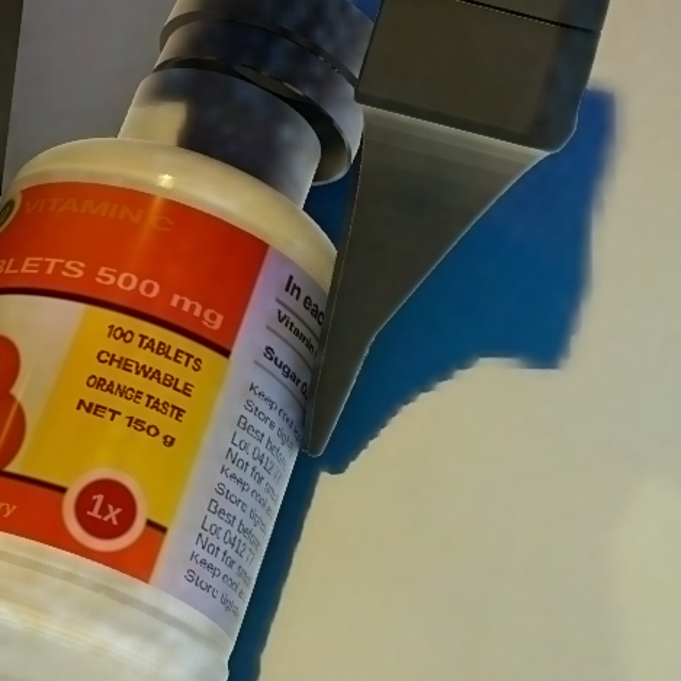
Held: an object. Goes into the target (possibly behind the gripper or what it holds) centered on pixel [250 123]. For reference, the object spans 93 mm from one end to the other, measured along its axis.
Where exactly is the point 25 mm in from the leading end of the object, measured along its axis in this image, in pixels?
[179, 254]
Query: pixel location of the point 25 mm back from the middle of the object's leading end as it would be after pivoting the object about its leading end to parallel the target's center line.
[169, 252]
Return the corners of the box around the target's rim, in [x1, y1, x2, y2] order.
[154, 58, 346, 182]
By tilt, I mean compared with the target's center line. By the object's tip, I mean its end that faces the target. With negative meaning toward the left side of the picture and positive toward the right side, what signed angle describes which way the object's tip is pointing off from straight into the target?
-3.6°
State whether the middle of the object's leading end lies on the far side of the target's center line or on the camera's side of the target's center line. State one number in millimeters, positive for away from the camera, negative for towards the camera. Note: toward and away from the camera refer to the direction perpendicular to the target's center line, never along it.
-1
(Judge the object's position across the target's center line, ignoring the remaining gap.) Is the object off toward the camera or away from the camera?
toward the camera
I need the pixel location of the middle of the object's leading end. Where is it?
[228, 126]
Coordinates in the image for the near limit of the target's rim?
[272, 77]
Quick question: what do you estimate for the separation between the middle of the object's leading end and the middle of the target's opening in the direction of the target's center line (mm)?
3
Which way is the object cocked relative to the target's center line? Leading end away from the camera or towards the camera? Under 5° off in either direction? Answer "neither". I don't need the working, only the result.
neither
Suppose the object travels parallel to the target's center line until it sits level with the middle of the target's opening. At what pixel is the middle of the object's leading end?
[235, 111]
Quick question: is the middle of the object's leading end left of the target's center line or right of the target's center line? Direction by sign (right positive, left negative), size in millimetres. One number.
-3
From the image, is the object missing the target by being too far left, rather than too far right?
Yes
